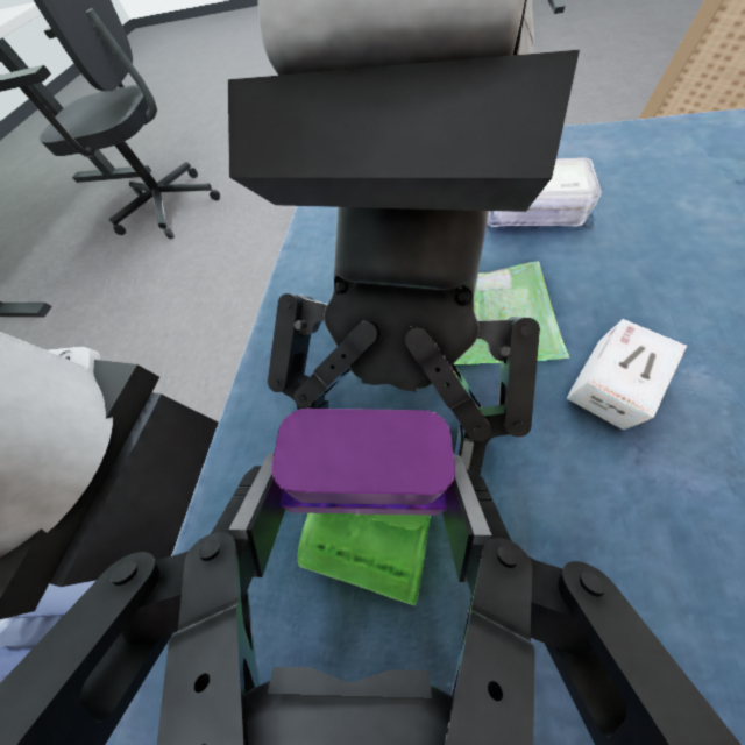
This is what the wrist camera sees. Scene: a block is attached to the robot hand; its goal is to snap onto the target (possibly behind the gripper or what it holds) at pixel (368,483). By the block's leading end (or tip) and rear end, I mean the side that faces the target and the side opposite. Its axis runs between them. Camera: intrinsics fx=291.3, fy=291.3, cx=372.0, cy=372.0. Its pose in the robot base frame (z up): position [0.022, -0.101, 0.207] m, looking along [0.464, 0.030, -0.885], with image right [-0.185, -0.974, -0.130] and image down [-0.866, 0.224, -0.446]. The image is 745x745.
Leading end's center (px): (365, 476)
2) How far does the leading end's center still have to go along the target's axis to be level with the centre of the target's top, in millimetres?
Can't tell exactly from nearly end-on: probably 0 to 12 mm. A look from the side would help.
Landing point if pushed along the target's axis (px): (367, 478)
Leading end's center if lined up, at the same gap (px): (366, 481)
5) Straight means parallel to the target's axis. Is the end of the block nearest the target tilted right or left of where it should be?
left
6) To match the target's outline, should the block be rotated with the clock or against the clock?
with
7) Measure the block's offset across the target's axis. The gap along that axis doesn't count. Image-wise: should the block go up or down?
Down
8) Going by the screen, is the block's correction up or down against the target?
The correction is down on the screen.
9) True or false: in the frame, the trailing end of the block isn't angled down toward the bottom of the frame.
True
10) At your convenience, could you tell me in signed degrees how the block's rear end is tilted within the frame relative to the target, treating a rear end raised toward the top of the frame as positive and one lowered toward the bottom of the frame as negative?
+5°
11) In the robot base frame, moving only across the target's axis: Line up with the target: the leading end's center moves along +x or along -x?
-x
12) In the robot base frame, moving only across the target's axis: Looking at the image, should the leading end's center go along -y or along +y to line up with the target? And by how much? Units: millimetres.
+y, 0.1 mm
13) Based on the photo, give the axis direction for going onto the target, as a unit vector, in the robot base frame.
[0.00, 0.00, -1.00]
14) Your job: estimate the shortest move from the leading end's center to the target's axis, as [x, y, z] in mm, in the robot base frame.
[-2.6, 0.1, 0.0]
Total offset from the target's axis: 2.6 mm
